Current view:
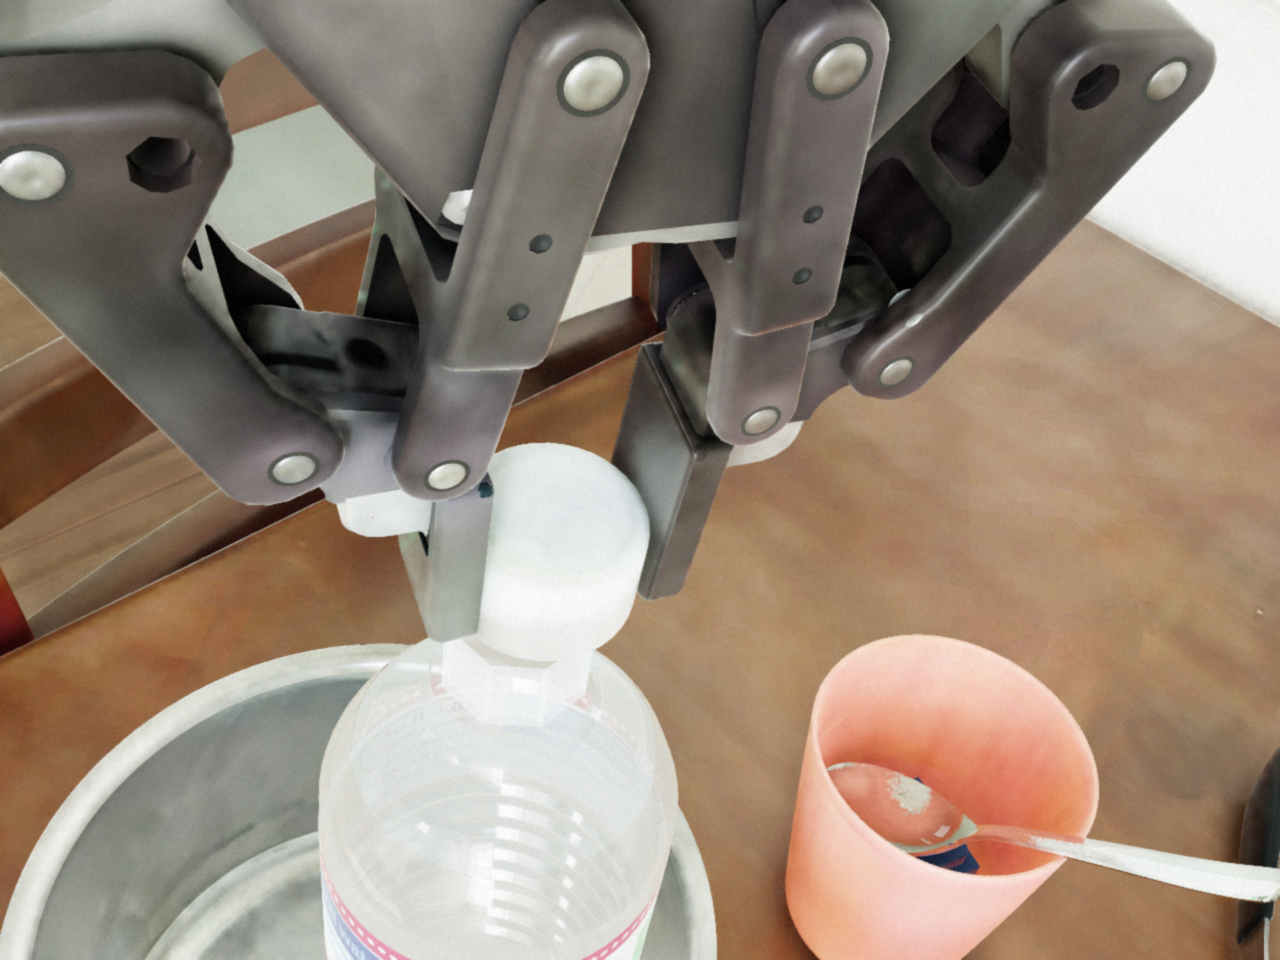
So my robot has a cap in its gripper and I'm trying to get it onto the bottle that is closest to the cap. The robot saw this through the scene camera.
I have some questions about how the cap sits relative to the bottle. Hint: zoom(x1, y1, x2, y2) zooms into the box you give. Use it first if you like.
zoom(330, 490, 680, 840)
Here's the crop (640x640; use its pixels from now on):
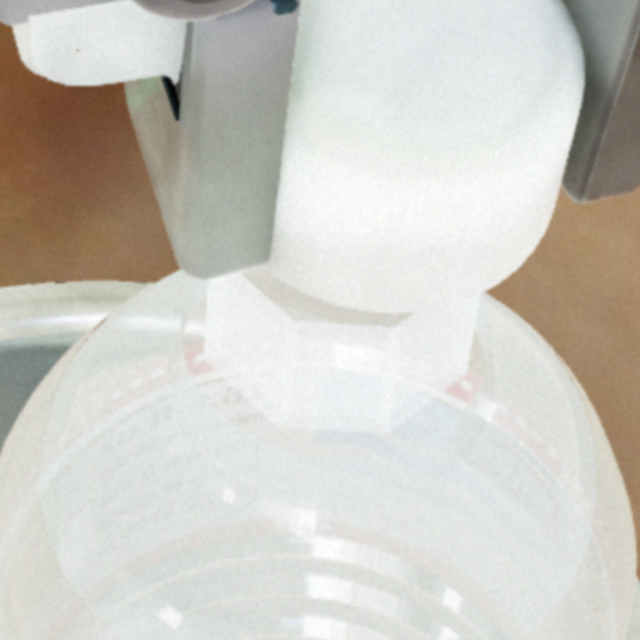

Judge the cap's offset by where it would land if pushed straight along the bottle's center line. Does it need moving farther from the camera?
No.

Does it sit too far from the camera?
Yes.

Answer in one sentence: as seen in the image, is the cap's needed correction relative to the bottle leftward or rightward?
Its needed correction is leftward.

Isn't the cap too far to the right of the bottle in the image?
Yes

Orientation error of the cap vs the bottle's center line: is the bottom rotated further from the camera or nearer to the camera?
further

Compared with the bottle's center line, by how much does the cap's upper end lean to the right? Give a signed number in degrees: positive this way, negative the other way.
+2.5

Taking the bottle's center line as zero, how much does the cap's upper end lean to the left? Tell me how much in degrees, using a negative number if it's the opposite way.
-2.5
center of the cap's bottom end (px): (384, 164)
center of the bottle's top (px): (348, 230)
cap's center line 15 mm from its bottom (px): (405, 57)
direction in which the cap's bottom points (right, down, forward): [-0.17, 0.63, 0.75]
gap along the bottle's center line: 4.6 mm
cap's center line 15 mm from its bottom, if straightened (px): (399, 40)
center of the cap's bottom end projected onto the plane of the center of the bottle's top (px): (379, 199)
